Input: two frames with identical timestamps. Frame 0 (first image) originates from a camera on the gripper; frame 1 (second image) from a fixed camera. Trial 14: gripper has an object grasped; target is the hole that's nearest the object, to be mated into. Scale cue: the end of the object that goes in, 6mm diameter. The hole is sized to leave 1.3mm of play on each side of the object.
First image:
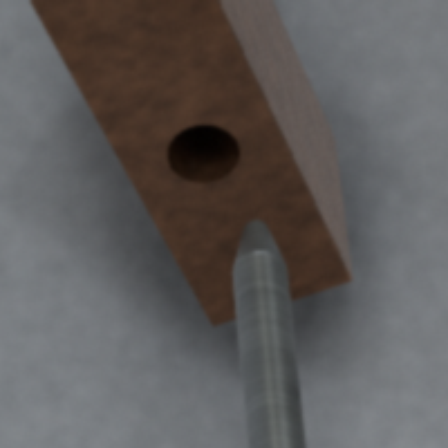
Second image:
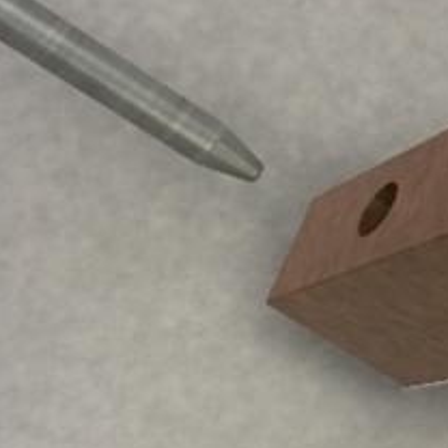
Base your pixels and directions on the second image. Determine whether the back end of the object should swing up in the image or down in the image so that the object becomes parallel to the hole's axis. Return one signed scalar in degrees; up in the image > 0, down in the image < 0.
+0.1

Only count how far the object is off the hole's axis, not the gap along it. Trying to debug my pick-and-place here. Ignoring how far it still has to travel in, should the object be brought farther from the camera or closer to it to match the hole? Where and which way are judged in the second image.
Farther

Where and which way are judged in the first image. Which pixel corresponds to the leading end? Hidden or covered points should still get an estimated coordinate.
(255, 227)

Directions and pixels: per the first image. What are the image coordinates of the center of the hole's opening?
(203, 154)

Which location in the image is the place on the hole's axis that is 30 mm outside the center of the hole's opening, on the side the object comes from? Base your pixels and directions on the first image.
(217, 338)

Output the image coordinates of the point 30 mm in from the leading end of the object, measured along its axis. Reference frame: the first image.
(274, 426)

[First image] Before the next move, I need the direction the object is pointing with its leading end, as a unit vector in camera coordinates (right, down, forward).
[-0.06, -0.83, 0.55]

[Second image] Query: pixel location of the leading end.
(258, 174)

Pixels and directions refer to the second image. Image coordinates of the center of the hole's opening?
(377, 209)

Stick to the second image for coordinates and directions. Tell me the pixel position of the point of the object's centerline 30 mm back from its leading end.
(39, 34)

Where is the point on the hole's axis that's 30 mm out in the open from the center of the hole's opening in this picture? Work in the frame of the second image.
(185, 82)

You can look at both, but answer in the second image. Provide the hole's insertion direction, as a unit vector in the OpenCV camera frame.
[0.78, 0.51, 0.36]

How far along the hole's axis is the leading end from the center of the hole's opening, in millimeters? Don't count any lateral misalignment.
17.1 mm

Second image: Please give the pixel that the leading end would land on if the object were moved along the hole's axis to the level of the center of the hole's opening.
(368, 244)

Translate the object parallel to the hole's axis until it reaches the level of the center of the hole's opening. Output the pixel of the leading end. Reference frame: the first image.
(246, 125)
